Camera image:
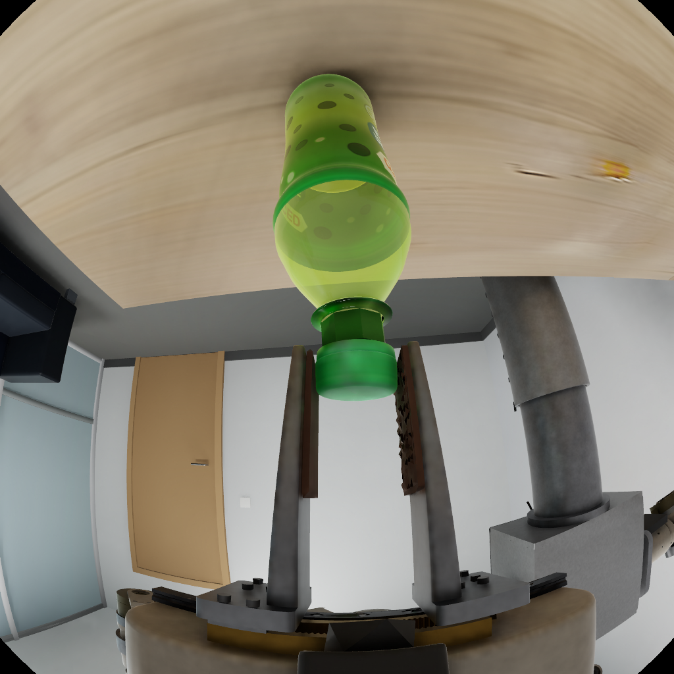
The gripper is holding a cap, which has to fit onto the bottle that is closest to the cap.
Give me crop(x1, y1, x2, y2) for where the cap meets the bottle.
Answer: crop(300, 310, 410, 420)
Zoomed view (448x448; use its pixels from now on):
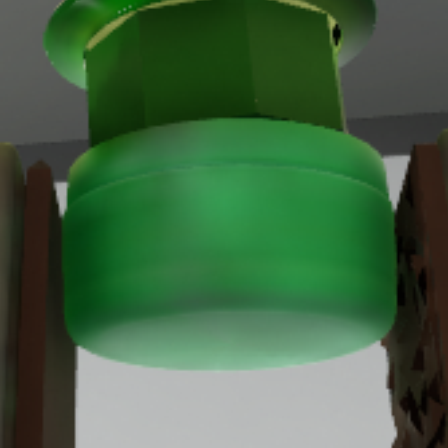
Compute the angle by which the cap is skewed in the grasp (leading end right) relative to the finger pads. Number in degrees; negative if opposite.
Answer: +1
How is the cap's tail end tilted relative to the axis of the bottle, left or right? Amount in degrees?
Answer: Left, 4°
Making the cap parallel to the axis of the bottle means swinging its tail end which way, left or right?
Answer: Right
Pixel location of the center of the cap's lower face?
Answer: (226, 179)
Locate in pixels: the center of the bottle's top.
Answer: (224, 166)
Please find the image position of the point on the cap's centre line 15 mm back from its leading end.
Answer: (231, 339)
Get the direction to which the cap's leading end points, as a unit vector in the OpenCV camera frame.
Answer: [-0.01, -0.92, 0.39]
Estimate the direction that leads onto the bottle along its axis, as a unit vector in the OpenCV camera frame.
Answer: [-0.07, -0.92, 0.39]
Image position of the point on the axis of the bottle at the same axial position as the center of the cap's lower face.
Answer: (226, 181)
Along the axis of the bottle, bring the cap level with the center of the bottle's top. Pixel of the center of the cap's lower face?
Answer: (225, 165)
